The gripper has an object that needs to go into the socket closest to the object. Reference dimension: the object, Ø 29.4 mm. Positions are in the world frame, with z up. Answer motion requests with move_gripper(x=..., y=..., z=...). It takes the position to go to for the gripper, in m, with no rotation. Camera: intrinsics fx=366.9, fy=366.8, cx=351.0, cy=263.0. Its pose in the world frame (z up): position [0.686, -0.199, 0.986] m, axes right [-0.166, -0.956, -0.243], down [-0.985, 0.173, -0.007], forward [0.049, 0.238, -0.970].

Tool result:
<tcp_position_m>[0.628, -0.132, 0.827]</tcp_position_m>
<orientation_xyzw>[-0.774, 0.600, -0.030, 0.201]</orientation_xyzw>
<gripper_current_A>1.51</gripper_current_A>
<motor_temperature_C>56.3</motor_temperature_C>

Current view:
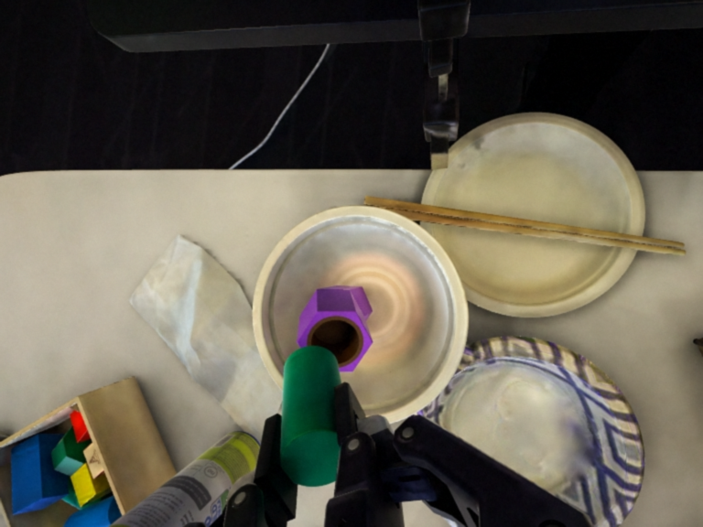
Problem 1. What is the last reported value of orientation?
[-0.774, 0.600, -0.030, 0.201]
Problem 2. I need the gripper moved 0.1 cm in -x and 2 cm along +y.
move_gripper(x=0.627, y=-0.112, z=0.827)
